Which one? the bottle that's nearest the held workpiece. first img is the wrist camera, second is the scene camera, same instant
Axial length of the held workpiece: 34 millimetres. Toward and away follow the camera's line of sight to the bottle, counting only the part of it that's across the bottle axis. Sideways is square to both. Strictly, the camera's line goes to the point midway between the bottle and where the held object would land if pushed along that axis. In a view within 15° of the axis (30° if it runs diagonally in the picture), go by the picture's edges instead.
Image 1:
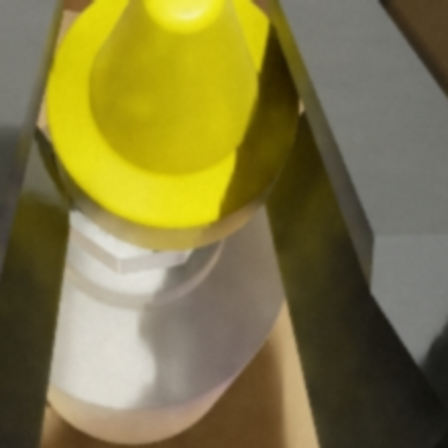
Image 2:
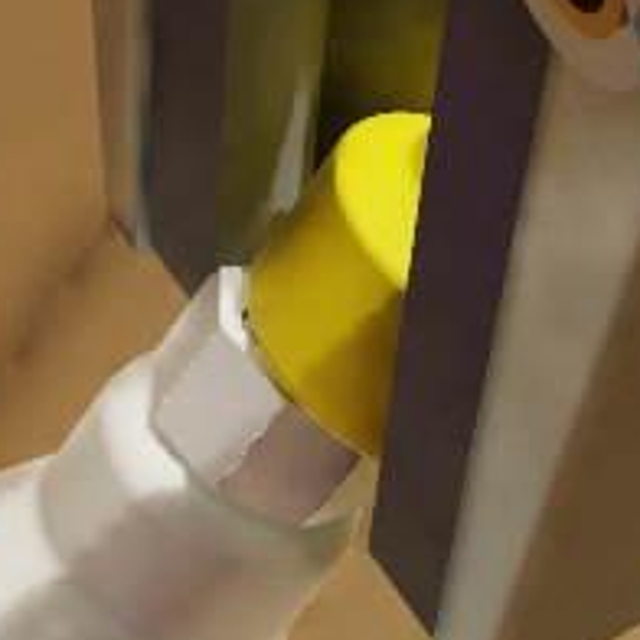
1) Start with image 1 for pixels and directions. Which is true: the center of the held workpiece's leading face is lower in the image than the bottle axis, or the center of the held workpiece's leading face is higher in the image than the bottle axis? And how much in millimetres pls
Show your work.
Lower end at x=169, y=137, bottle at x=138, y=171
Gap along the axis ≈ 0.5 mm
Pushed straight on, it lands at x=169, y=139
Its miss has a component of 32.3 px toward the top of the picture
Scale that way ≈ 11.48 px/mm
Offset = 32.3 / 11.48 = 2.8 mm
Answer: higher, 2.8 mm
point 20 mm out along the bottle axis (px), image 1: x=139, y=102
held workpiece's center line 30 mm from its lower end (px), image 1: x=182, y=10
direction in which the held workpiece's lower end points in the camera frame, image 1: [-0.01, 0.01, 1.00]
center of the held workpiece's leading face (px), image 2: x=388, y=365
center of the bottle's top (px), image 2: x=327, y=339
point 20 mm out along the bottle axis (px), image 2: x=514, y=94
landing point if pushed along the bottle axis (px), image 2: x=383, y=370
